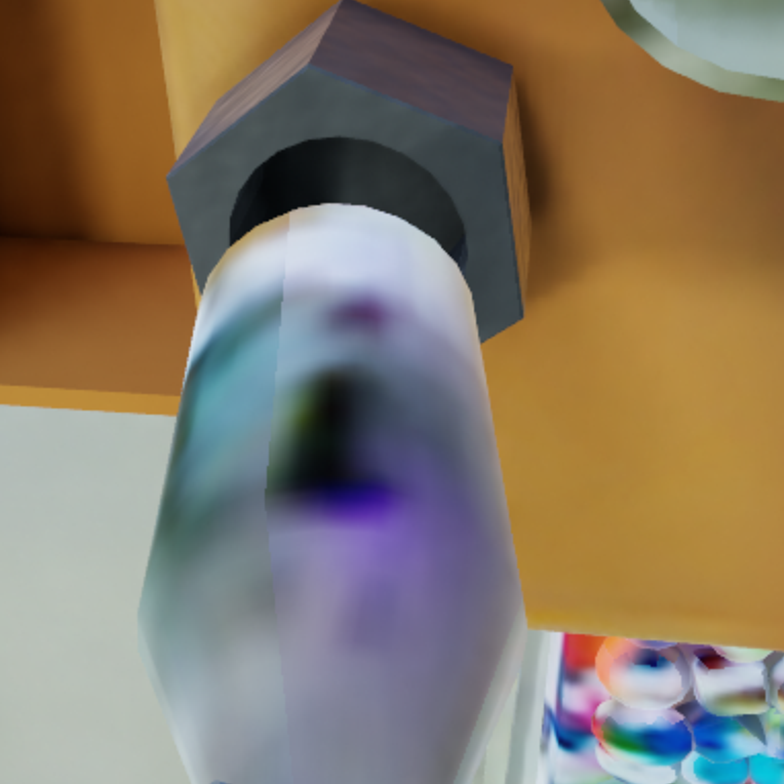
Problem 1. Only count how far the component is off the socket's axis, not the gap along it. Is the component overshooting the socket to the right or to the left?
right

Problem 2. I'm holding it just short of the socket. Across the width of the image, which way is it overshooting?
To the right.

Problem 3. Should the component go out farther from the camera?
Yes

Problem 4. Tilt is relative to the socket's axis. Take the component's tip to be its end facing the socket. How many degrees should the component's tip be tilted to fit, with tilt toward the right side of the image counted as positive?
9°

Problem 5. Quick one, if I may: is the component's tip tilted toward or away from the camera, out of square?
Away

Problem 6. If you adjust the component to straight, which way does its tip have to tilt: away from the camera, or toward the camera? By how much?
Toward the camera, 3 degrees

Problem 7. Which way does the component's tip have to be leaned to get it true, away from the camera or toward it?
Toward
